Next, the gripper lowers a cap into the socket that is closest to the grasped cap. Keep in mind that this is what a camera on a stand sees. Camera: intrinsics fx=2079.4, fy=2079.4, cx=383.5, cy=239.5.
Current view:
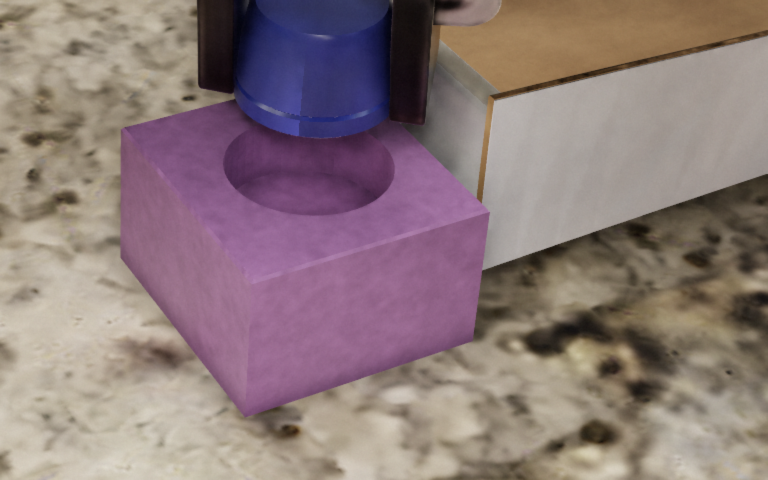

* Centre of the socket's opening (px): [309, 164]
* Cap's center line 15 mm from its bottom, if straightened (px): [320, 29]
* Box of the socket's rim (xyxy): [223, 117, 394, 215]
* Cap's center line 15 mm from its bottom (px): [319, 29]
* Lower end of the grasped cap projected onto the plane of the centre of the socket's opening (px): [313, 128]
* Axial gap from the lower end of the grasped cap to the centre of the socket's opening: 8 mm
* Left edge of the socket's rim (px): [222, 158]
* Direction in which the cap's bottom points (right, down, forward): [-0.07, 0.79, 0.61]
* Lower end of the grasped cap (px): [315, 95]
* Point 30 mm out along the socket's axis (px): [318, 30]

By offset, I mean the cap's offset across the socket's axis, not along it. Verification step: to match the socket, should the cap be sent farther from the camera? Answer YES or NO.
NO

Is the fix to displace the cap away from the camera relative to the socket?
No
